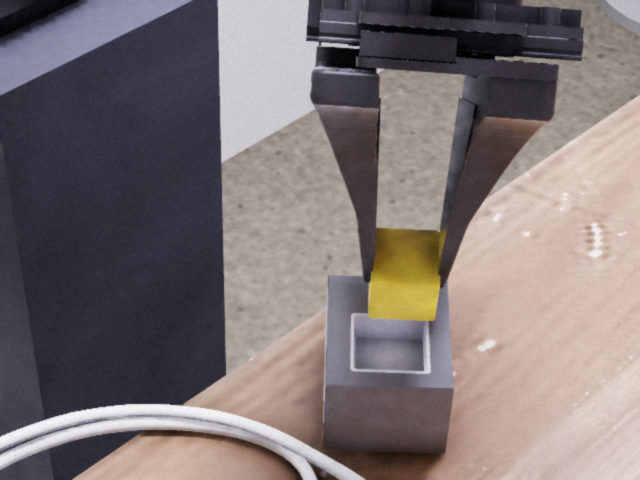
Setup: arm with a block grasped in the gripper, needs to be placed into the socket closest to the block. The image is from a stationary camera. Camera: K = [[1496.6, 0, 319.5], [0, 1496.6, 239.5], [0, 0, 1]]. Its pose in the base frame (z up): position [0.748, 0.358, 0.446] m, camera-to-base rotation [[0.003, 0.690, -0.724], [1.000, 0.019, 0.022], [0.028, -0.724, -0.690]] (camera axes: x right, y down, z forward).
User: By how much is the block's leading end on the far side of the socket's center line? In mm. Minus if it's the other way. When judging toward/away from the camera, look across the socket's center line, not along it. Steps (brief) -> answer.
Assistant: Leading end at (401, 293), socket at (390, 342)
Gap along the axis ≈ 5.2 mm
Pushed straight in, it lands at (400, 302)
Its miss has a component of 41.0 px farther from the camera
Scale that way ≈ 1.94 px/mm
Offset = 41.0 / 1.94 = 21.1 mm
So: 21.1
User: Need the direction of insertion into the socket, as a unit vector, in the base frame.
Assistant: [0.00, 0.00, -1.00]
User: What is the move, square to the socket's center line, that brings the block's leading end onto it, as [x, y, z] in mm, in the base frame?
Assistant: [20.8, -4.7, 0.0]
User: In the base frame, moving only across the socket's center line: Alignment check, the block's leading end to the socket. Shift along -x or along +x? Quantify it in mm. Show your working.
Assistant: Move right ≈ -2.5 mm, along [0.11, 0.99, 0.00]
Move farther from the camera ≈ -21.2 mm, along [-0.99, 0.11, 0.00]
x: -2.5 × 0.11 + -21.2 × -0.99 = 20.7 mm
So: 20.7 mm +x
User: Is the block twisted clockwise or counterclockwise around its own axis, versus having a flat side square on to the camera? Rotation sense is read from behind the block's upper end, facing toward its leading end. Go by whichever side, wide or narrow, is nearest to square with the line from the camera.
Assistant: Counterclockwise
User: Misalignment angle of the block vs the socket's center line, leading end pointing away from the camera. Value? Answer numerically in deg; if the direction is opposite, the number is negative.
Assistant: 11
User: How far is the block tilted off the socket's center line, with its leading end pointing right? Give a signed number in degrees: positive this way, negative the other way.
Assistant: -1
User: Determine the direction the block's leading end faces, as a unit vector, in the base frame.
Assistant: [-0.19, 0.01, -0.98]
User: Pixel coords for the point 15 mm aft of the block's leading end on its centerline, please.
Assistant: (404, 270)
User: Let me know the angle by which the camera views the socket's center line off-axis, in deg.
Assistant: 43
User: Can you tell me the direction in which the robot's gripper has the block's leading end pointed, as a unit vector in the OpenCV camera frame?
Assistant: [-0.02, 0.58, 0.81]
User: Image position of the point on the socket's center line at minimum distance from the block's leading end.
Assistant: (390, 333)
